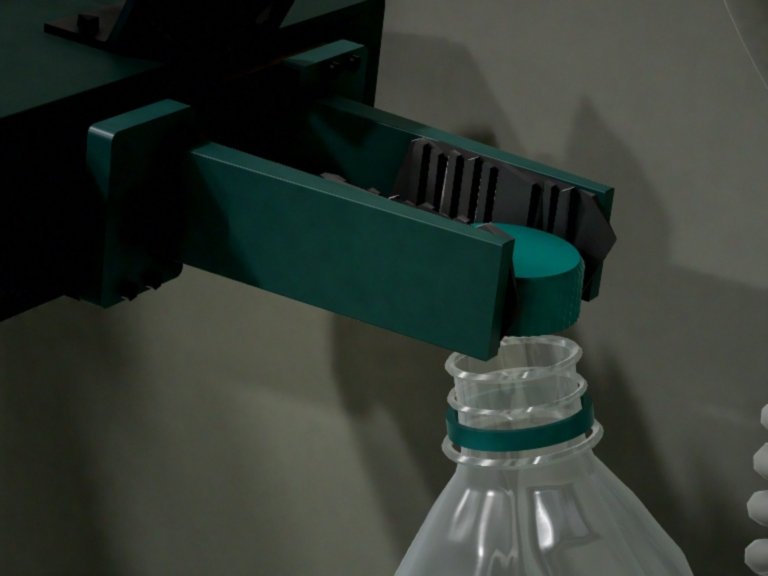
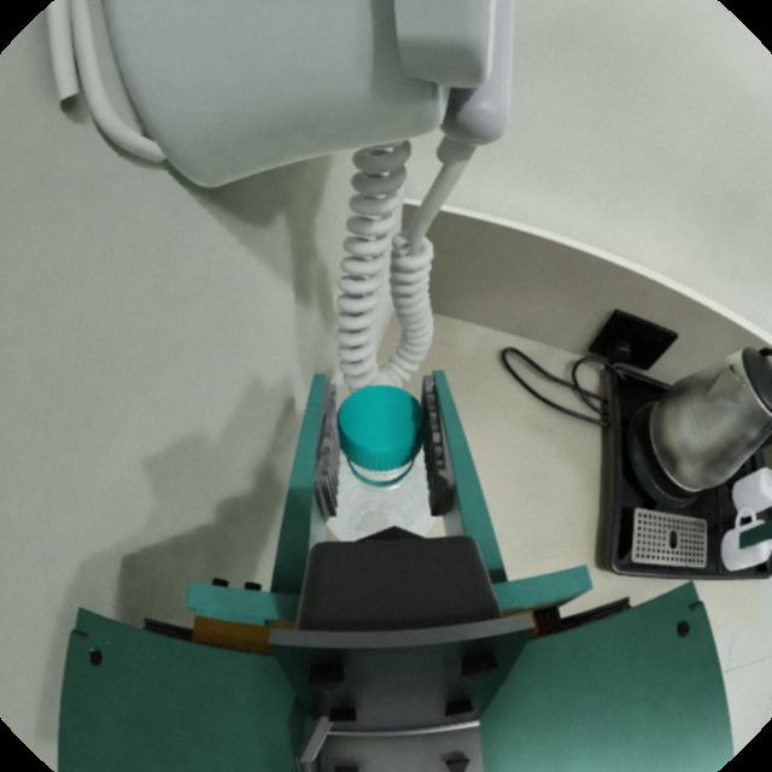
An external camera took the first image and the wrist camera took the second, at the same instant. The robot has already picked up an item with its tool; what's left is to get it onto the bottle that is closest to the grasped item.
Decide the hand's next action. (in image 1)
Swing the item's top 12 deg left and 7 deg to the far side, pivoting on its leading end. Move the item 1.4 mm right and 1.2 mm to the near side. Then guide it straight on.
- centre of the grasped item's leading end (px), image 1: (500, 305)
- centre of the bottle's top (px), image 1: (512, 354)
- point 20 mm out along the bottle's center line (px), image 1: (502, 258)
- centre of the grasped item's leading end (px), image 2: (381, 435)
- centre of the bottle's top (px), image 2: (381, 441)
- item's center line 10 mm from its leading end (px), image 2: (381, 418)
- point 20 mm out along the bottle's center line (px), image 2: (382, 419)
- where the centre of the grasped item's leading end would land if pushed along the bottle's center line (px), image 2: (380, 445)
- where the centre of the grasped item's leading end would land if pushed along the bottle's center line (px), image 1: (505, 353)
